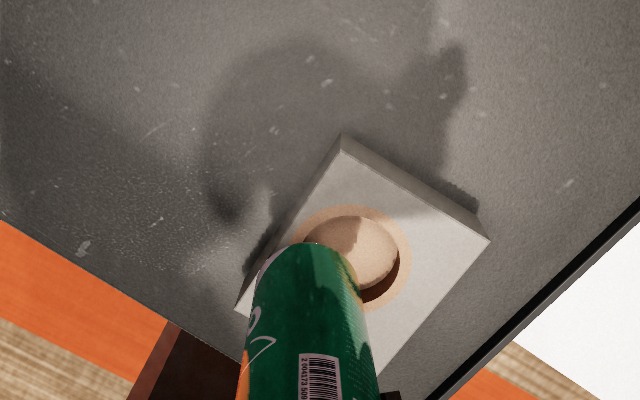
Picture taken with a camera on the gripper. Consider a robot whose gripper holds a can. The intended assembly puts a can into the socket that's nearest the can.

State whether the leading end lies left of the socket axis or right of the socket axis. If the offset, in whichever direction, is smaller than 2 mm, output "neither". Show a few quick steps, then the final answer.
Leading end at [307, 281], socket at [348, 262]
Gap along the axis ≈ 22.3 mm
Pushed straight in, it lands at [310, 261]
Its miss has a component of 38.9 px left
Scale that way ≈ 1.8 px/mm
Offset = 38.9 / 1.8 = 21.6 mm
Answer: Left
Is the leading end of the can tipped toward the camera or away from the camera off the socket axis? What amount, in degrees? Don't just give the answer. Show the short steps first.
If it were straight, the can would be seen about 31° from end-on
It's seen about 29° from end-on
Its rear end leans 31 - 29 = 2° toward the camera, so its leading end points away from the camera
Answer: Away, 2 degrees
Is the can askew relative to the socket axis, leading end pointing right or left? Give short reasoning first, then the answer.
Leading end at [307, 281]
50 mm back along its center line: [307, 339]
If it were straight, that would be at [299, 341]
The difference has a component of 8.2 px right
At about 2.32 px/mm, that's 8.2 / 2.32 = 3.5 mm
Its rear end leans asin(3.5 / 50) = 4° that way, so its leading end points left
Answer: Left
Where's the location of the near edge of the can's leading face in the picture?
[309, 240]
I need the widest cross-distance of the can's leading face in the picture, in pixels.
90 px
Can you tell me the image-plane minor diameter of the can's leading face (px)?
79 px
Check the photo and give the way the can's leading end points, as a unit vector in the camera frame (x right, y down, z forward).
[-0.03, -0.35, 0.93]
